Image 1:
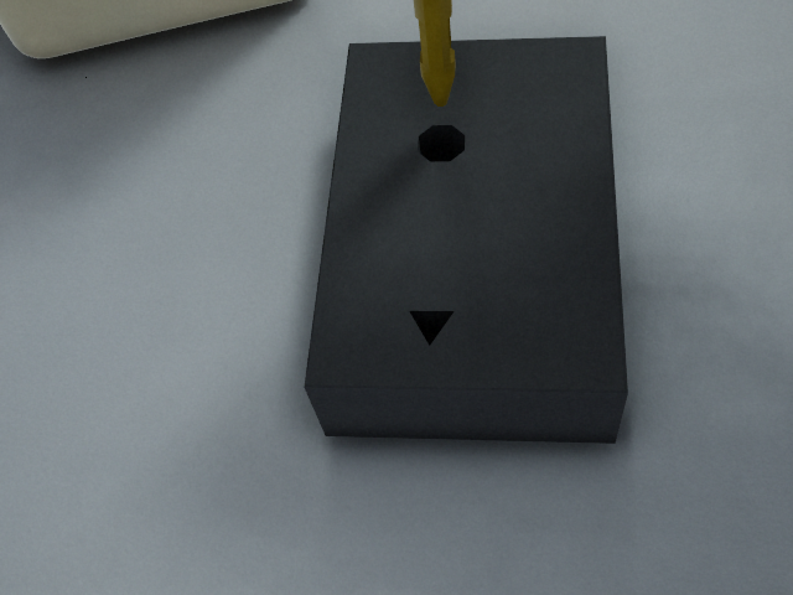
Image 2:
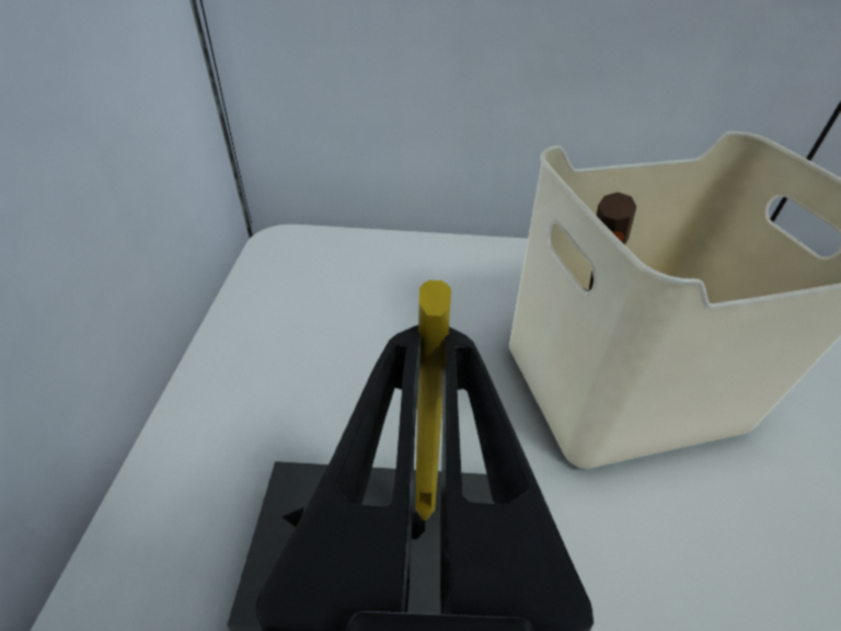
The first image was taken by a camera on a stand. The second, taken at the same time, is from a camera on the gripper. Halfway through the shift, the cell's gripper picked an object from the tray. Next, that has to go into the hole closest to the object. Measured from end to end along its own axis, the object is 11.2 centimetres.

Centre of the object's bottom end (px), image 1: (440, 102)
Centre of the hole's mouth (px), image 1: (441, 143)
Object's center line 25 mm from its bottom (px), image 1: (433, 15)
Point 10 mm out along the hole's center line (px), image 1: (438, 112)
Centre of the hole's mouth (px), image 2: (411, 525)
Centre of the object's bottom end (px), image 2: (424, 517)
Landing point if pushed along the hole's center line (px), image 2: (424, 526)
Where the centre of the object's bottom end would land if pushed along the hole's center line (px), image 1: (443, 126)
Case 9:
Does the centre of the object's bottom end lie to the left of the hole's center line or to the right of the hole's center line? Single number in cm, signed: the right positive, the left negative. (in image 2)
0.47
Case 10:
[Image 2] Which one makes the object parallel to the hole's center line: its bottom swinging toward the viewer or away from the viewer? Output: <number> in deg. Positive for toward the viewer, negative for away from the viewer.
1
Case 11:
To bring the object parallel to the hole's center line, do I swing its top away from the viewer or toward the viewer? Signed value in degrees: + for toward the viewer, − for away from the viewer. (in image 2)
-1
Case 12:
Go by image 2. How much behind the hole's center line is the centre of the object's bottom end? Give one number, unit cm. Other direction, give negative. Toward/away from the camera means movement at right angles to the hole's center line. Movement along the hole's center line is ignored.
-0.01
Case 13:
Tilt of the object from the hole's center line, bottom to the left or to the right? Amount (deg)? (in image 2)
Right, 1°
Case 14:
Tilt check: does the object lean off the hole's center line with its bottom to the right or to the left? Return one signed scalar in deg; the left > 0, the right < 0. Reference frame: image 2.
-1
